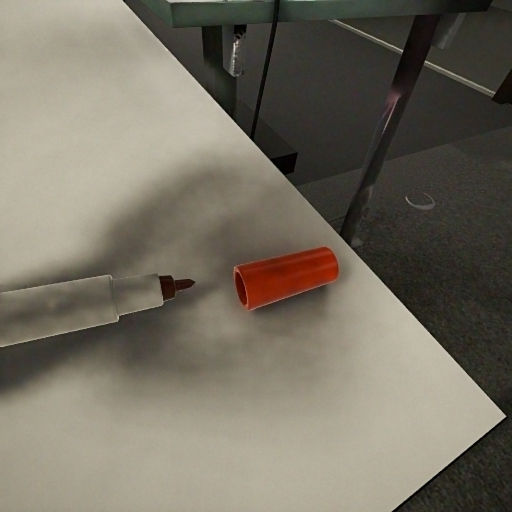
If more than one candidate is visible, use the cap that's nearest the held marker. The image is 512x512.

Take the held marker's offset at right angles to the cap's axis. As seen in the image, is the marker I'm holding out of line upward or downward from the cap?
upward

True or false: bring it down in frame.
True

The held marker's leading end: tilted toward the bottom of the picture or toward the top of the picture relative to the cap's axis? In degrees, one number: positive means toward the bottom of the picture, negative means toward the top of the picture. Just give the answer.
4

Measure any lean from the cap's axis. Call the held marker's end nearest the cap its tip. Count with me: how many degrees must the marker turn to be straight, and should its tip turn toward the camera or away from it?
4 degrees, toward the camera.

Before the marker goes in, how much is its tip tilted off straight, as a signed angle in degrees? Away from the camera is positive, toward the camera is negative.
+4°
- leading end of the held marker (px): [196, 281]
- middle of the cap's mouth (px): [240, 288]
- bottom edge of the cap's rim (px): [245, 305]
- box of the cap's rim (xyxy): [235, 272, 246, 305]
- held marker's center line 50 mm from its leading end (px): [24, 315]
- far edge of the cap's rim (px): [237, 289]
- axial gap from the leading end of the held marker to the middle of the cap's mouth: 14.1 mm
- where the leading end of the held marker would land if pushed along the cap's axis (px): [234, 271]
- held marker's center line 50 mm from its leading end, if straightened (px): [31, 325]
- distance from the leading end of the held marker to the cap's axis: 6.7 mm
